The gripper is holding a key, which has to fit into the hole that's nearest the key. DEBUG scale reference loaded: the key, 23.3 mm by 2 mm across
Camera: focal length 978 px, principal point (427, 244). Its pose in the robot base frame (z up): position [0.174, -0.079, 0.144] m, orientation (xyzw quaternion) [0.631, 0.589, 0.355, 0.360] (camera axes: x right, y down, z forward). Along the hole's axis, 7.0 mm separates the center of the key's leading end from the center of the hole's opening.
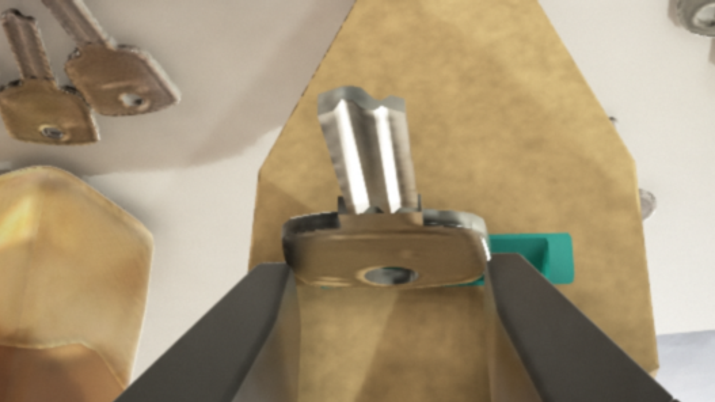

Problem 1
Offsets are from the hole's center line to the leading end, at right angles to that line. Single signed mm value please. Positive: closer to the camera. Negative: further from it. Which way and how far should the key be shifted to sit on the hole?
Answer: -5.9

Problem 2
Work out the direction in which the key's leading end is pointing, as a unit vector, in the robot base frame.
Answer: [0.99, -0.01, -0.15]

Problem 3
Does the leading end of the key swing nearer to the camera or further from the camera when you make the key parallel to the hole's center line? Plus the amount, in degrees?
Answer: 8.8° nearer

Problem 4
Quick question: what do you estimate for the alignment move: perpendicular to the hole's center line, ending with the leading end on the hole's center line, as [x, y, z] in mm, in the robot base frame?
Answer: [0.0, 6.2, -6.5]

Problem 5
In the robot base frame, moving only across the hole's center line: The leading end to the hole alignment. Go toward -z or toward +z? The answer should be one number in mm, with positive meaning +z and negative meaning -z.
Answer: -6.5

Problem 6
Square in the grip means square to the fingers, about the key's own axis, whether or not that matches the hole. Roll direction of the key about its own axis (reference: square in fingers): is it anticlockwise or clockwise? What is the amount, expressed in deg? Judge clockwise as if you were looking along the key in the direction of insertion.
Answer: 1.6° clockwise

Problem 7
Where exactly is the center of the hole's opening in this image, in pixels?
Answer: (445, 260)

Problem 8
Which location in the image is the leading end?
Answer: (394, 282)

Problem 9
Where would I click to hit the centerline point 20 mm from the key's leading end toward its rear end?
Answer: (380, 222)

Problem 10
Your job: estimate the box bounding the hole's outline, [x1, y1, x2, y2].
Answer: [340, 237, 550, 283]

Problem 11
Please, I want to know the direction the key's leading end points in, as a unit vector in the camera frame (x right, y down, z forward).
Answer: [0.04, 0.35, 0.94]

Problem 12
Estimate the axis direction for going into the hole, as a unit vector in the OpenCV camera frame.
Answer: [0.05, 0.49, 0.87]

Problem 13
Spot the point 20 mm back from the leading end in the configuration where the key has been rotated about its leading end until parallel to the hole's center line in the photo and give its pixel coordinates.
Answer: (378, 196)

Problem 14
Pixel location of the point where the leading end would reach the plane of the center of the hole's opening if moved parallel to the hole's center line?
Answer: (398, 307)
